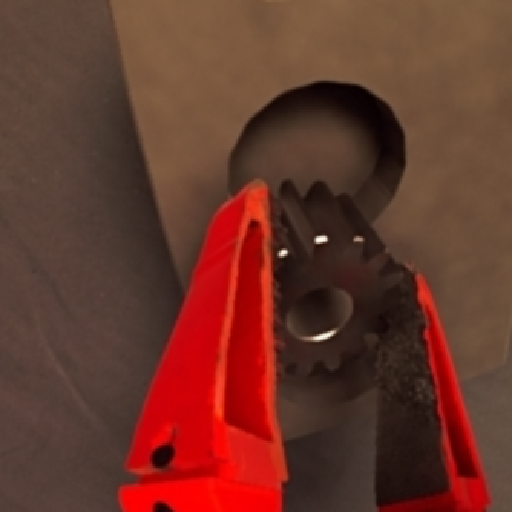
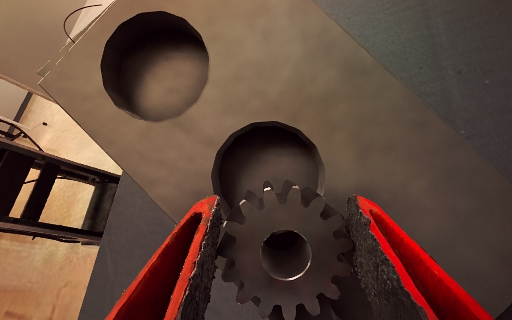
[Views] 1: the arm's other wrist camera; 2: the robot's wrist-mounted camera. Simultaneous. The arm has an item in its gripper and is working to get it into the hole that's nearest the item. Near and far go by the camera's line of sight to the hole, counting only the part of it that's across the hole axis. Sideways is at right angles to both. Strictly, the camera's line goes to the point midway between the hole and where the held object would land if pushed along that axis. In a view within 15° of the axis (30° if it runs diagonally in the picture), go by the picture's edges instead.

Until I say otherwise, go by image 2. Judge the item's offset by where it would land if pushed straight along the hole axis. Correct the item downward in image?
No
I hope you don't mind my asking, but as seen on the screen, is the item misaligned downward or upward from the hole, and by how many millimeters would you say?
Downward, 21.3 mm
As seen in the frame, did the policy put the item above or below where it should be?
Below
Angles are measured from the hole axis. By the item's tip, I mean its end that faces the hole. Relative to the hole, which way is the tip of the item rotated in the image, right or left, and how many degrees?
Left, 1.9 degrees
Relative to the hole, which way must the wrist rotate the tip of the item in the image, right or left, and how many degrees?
Right, 1.9 degrees
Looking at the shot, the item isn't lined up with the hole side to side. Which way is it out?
Right
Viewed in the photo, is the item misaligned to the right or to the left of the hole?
Right
